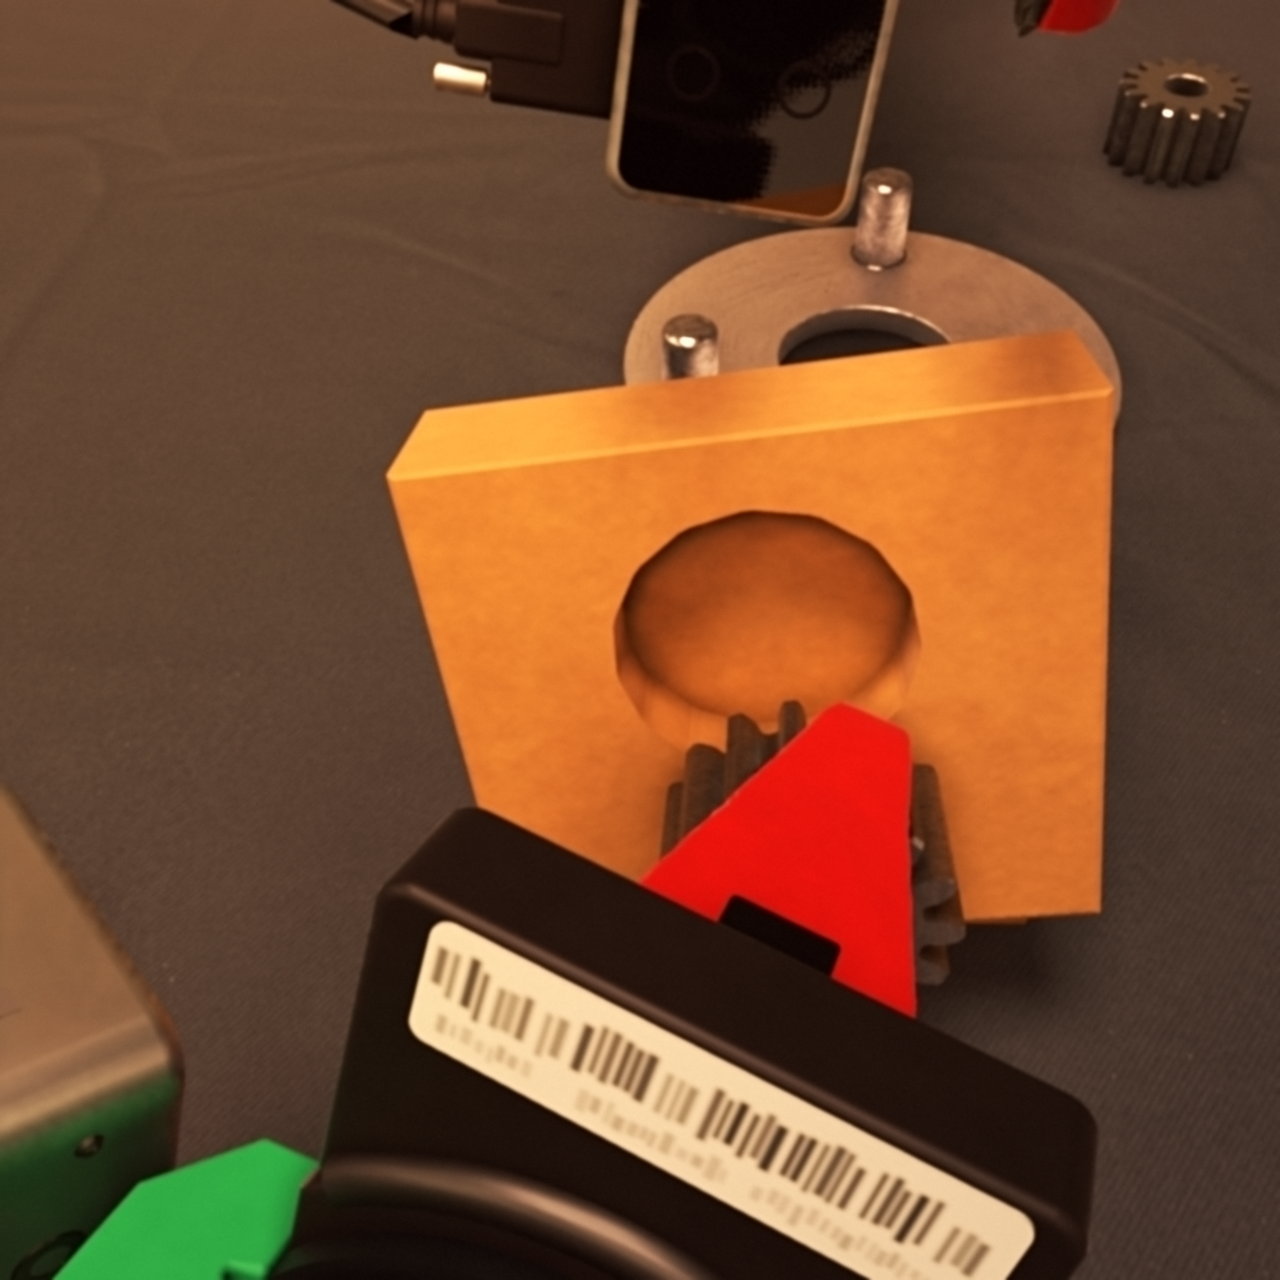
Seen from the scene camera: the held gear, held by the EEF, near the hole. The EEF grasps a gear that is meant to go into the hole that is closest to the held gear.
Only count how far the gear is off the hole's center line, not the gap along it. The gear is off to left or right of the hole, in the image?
Right
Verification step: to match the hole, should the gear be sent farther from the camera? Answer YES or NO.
NO
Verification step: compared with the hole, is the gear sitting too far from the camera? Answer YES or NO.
YES
